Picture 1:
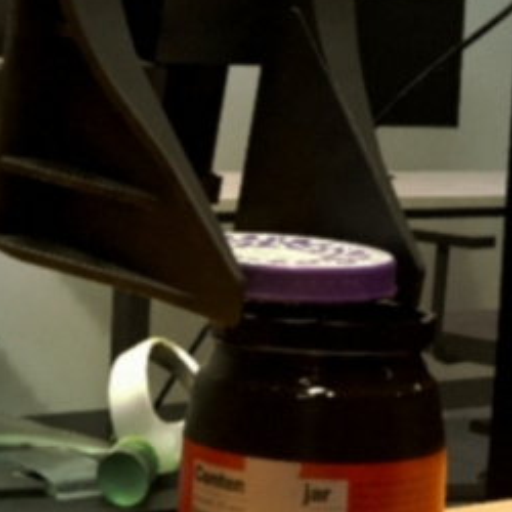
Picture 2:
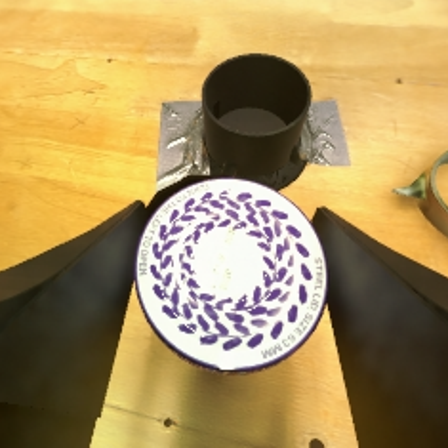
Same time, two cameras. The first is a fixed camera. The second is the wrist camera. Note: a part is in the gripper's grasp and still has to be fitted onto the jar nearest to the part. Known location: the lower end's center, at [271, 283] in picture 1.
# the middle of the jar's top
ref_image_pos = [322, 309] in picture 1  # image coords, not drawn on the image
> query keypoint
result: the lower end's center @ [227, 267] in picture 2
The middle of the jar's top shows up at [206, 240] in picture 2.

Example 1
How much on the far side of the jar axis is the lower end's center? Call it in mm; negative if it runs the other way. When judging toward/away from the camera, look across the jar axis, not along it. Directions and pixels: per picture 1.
2.0
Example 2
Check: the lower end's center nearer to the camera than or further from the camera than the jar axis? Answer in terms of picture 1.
Further
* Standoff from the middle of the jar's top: 6.0 mm
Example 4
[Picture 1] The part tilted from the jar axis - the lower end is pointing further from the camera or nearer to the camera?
Further
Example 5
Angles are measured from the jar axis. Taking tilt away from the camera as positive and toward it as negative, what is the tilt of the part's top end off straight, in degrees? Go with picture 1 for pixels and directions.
-2°
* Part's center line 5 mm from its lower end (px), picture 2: [227, 263]
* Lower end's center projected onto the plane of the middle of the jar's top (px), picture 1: [270, 305]
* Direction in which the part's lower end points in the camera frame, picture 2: [0.10, 0.50, 0.86]
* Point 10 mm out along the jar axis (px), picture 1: [324, 272]
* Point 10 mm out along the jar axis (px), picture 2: [206, 232]
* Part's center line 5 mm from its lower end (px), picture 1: [273, 265]
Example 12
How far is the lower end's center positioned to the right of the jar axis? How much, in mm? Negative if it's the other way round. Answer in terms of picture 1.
-13.9
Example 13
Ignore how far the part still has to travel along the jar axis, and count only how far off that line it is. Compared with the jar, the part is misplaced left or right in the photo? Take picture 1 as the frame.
Left
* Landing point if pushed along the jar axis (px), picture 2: [227, 271]
